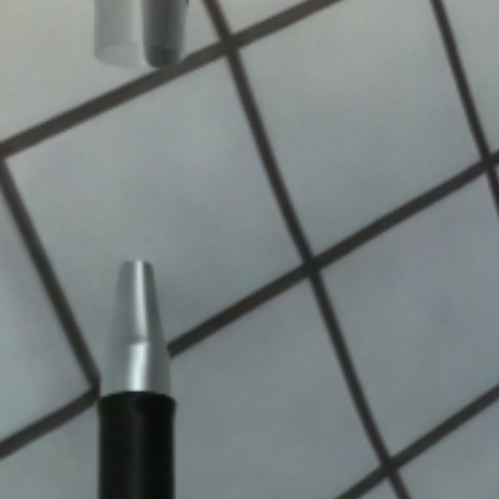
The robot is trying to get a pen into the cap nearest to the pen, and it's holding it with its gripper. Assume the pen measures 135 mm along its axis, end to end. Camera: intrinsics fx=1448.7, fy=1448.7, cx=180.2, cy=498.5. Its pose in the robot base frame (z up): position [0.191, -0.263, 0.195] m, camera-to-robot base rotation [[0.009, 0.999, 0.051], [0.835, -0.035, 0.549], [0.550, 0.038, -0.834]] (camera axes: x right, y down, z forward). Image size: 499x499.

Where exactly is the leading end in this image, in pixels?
(135, 264)
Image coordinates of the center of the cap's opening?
(139, 56)
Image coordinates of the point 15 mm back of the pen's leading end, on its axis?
(136, 398)
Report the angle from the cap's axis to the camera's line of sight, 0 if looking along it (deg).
75
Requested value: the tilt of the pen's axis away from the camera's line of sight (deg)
70
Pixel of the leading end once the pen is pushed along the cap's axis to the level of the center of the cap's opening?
(139, 60)
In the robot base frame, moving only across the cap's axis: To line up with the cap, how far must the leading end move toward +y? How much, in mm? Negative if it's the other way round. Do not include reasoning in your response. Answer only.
-0.8
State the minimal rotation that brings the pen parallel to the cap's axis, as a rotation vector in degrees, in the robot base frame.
[0, 11, 6]
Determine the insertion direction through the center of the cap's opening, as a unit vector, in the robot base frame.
[-1.00, 0.03, -0.01]
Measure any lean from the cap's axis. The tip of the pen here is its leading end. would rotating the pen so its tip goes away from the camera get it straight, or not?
no
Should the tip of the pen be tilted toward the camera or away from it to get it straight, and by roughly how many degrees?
Toward the camera, 12°
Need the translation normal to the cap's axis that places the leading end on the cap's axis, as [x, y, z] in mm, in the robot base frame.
[0.0, -0.8, 1.4]
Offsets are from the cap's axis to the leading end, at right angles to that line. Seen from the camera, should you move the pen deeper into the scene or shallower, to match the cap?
Shallower
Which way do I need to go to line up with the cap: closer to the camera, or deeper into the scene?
Closer to the camera.
